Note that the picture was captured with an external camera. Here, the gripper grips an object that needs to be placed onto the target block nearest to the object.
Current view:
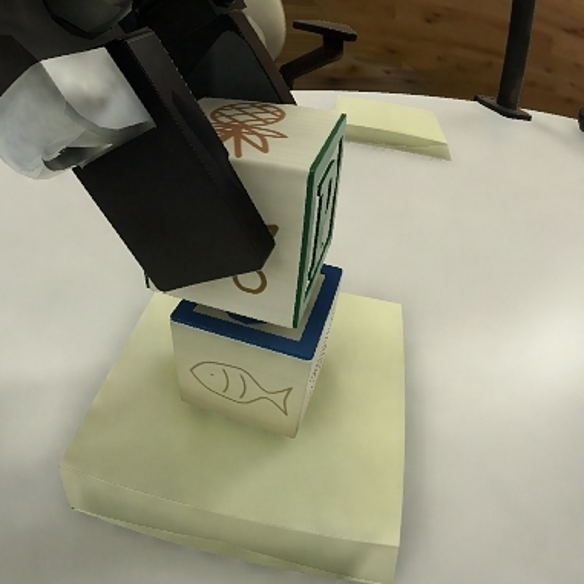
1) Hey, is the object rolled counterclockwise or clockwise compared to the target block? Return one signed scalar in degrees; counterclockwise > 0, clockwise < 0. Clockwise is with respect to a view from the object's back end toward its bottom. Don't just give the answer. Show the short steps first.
Across its bottom, its midline runs from (181, 248) to (316, 280)
Matched to the target block, that would run from (180, 248) to (316, 280)
So it's rolled about 0°
Answer: 0
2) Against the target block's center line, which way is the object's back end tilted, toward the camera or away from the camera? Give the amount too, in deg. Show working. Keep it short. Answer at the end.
If it were straight, the object would be seen about 53° from end-on
It's seen about 53° from end-on
Its back end leans 53 - 53 = 0°
Answer: 0 degrees
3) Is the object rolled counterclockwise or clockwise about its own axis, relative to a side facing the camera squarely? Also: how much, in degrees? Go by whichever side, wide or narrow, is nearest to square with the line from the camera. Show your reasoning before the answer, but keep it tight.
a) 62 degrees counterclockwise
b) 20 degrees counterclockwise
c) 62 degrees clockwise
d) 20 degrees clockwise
Across its bottom, its midline runs from (181, 248) to (316, 280)
Square to the camera, that would run from (173, 263) to (318, 265)
So it's rolled about 20° clockwise
Answer: d
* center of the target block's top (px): (263, 290)
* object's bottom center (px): (245, 263)
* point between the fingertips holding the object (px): (255, 221)
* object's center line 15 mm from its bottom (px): (246, 198)
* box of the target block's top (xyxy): [167, 240, 344, 359]
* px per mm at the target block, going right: 4.7
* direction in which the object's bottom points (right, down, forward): [0.06, 0.72, 0.69]
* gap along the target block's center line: 6.4 mm
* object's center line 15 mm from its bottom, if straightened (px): (246, 198)
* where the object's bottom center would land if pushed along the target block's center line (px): (245, 288)
